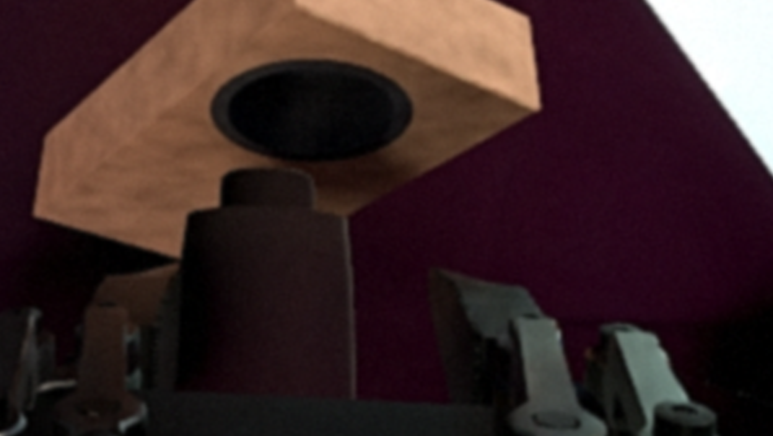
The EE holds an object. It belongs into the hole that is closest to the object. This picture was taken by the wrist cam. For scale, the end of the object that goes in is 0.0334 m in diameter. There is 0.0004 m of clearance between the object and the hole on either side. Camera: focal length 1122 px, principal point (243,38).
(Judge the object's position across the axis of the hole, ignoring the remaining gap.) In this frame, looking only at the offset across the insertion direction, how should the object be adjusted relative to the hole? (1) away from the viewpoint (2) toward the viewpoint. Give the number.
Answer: 2

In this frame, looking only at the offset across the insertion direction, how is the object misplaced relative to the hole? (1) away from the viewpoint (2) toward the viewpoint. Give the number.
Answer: 1

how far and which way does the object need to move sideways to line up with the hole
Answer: 9 mm right

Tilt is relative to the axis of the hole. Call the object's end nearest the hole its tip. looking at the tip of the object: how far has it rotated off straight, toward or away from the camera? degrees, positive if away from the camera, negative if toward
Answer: -17°

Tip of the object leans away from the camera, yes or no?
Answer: No

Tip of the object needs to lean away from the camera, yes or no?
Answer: Yes
